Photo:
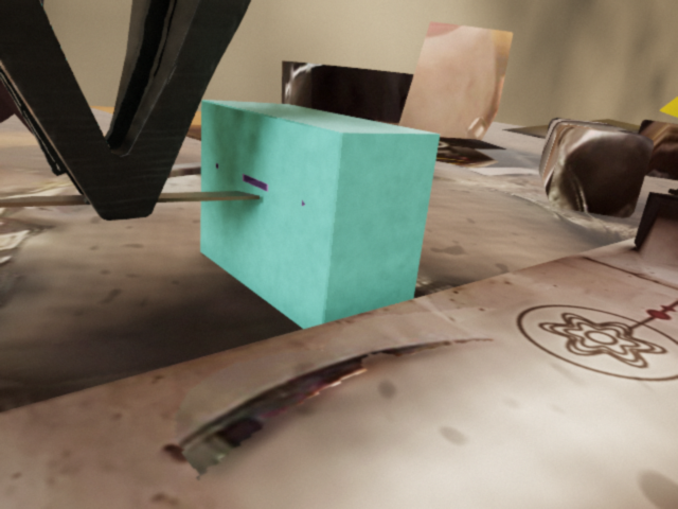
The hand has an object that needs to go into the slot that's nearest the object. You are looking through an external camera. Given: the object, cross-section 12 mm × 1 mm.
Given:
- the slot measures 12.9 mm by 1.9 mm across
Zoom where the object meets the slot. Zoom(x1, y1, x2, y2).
zoom(120, 130, 290, 300)
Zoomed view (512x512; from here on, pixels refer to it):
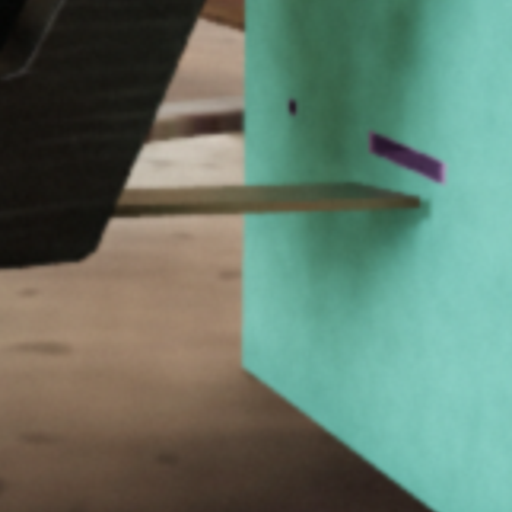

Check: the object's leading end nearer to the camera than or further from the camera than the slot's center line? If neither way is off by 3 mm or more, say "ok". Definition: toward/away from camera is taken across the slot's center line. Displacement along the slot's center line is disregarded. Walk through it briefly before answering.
Leading end at (387, 194), slot at (406, 157)
Gap along the axis ≈ 1.6 mm
Pushed straight in, it lands at (402, 193)
Its miss has a component of 7.1 px further from the camera
Scale that way ≈ 5.22 px/mm
Offset = 7.1 / 5.22 = 1.4 mm
So: ok

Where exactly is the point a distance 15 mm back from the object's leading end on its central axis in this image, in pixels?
(237, 199)

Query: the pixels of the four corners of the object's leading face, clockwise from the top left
(356, 182), (420, 197), (420, 208), (356, 192)

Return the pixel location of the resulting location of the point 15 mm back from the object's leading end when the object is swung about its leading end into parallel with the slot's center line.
(236, 206)

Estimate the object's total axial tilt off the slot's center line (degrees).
3
